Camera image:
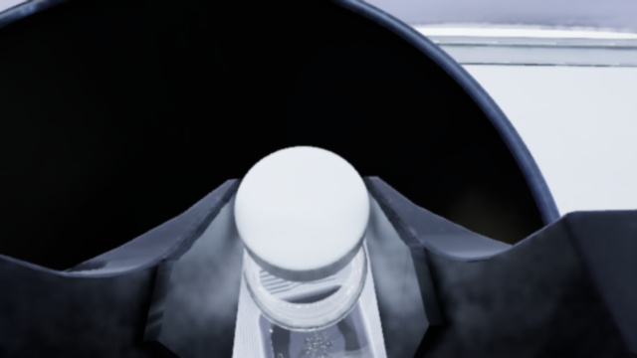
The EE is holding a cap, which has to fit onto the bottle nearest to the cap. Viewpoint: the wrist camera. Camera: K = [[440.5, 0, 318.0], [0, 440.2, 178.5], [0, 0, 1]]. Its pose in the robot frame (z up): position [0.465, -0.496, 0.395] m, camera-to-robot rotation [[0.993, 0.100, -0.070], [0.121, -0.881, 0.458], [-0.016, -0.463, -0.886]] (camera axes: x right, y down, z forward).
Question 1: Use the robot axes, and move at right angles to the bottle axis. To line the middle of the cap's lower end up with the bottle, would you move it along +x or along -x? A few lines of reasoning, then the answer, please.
Move right ≈ -1.4 mm, along [0.97, 0.26, 0.00]
Move farther from the camera ≈ -10.0 mm, along [-0.26, 0.97, 0.00]
x: -1.4 × 0.97 + -10.0 × -0.26 = 1.2 mm
Final answer: +x

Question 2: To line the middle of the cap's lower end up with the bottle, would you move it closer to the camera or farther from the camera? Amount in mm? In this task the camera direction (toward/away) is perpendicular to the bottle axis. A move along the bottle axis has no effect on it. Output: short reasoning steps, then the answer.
Lower end at (303, 219), bottle at (302, 250)
Gap along the axis ≈ 0.3 mm
Pushed straight on, it lands at (303, 219)
Its miss has a component of 30.5 px farther from the camera
Scale that way ≈ 3.06 px/mm
Offset = 30.5 / 3.06 = 10.0 mm
Final answer: Closer, 10.0 mm

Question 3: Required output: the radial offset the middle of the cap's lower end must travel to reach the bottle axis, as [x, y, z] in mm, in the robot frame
[1.2, -10.0, 0.0]

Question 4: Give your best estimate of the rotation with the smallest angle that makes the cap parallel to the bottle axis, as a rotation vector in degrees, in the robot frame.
[0, 0, 0]

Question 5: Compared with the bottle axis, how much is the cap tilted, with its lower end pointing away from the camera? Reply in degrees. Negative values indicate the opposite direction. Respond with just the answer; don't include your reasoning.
0

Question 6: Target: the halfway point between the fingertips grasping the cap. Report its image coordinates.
(301, 173)

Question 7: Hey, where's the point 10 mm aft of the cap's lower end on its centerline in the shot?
(302, 206)

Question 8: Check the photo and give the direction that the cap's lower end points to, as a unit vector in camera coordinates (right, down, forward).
[0.01, 0.46, 0.89]

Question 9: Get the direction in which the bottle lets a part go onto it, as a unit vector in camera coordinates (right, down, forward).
[0.02, 0.46, 0.89]

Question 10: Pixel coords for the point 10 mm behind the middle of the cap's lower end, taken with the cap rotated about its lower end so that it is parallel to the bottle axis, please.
(301, 206)
